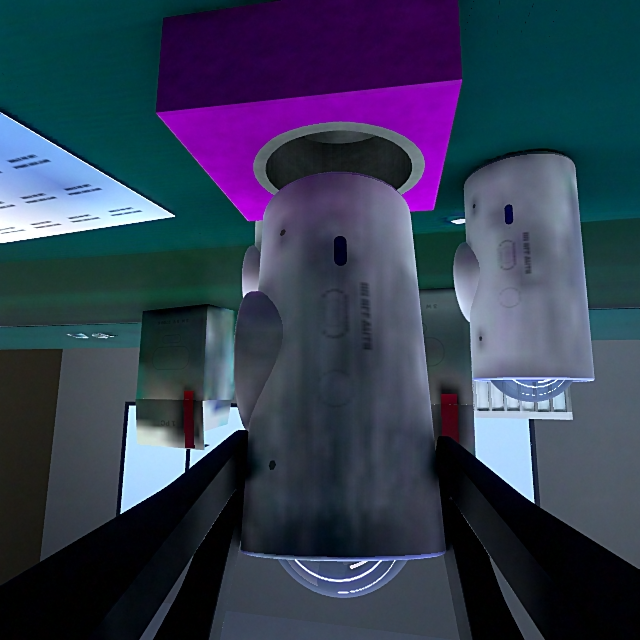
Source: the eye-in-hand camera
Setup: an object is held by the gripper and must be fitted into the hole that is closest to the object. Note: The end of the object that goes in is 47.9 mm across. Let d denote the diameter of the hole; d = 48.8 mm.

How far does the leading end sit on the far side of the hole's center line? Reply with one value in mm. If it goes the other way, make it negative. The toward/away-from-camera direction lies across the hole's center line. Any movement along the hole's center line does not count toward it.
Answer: -0.1

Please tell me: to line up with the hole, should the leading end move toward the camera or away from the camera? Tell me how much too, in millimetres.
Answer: away, 0.1 mm

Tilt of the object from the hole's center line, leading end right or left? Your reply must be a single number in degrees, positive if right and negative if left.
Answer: -1

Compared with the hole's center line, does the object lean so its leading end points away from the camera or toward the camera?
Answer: away

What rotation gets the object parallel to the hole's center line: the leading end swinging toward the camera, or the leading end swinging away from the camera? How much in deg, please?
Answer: toward, 15 degrees

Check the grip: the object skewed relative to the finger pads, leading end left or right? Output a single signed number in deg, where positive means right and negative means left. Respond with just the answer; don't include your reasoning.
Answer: -2

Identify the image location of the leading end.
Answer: (336, 221)

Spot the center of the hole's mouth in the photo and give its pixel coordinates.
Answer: (338, 174)

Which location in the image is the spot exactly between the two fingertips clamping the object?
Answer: (341, 451)

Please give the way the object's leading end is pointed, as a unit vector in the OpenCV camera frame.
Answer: [0.00, -0.91, 0.41]

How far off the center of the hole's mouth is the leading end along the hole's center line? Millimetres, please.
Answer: 16.9 mm

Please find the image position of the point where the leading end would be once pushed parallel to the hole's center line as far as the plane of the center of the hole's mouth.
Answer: (336, 173)
